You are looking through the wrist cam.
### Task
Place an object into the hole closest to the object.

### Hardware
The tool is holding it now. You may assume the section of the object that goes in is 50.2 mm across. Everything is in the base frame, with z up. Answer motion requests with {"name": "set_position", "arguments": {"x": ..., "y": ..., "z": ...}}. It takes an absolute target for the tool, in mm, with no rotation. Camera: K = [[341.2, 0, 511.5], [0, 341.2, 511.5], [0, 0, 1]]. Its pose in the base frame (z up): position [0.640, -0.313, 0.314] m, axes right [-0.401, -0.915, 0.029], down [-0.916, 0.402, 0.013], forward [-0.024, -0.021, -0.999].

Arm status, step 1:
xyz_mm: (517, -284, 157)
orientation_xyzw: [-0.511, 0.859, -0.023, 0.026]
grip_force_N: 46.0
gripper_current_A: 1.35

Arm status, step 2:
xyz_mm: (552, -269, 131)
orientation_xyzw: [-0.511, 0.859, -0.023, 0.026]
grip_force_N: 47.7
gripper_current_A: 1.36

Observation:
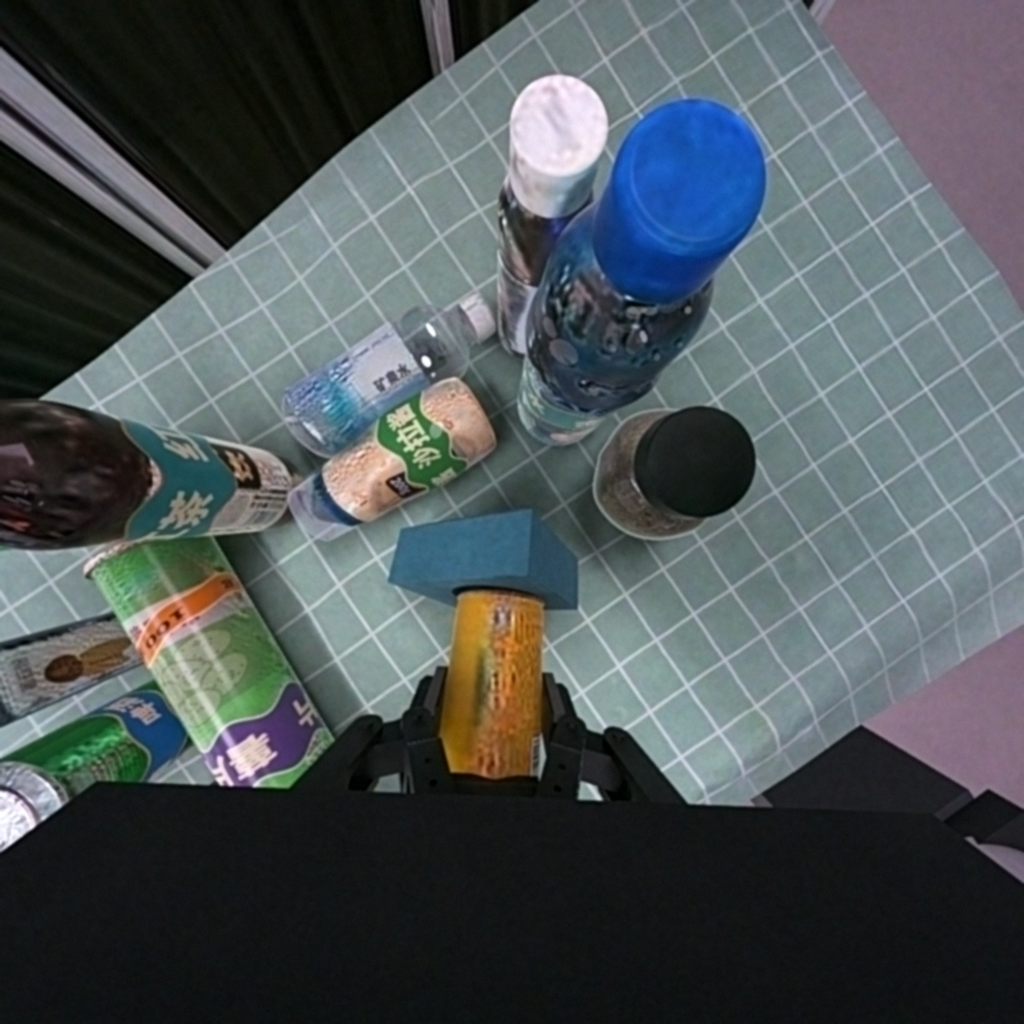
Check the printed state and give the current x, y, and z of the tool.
(552, -269, 131)

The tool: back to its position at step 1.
{"name": "set_position", "arguments": {"x": 517, "y": -284, "z": 157}}
